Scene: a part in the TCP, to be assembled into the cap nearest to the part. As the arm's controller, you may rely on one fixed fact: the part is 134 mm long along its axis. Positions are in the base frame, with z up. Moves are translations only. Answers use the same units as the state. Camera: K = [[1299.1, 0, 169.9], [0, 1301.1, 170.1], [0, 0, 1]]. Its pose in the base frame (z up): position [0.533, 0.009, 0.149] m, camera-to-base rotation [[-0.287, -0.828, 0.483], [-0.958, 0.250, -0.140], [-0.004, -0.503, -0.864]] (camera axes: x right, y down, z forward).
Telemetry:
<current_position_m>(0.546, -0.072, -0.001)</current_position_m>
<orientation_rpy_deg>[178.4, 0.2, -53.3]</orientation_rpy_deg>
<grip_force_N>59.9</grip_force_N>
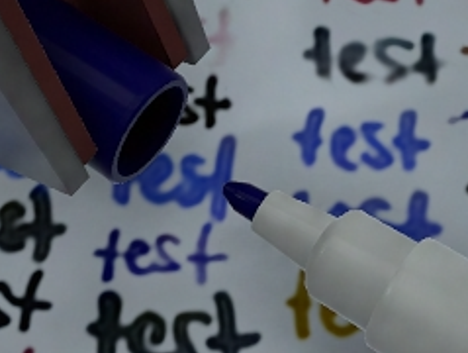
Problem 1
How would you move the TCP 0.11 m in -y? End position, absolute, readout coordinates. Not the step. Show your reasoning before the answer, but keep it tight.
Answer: Now at (0.546, -0.072, -0.001)
Move by (0.000, -0.110, 0.000)
x: 0.546 + 0.000 = 0.546
y: -0.072 - 0.110 = -0.182
z: -0.001 + 0.000 = -0.001
So: (0.546, -0.182, -0.001)
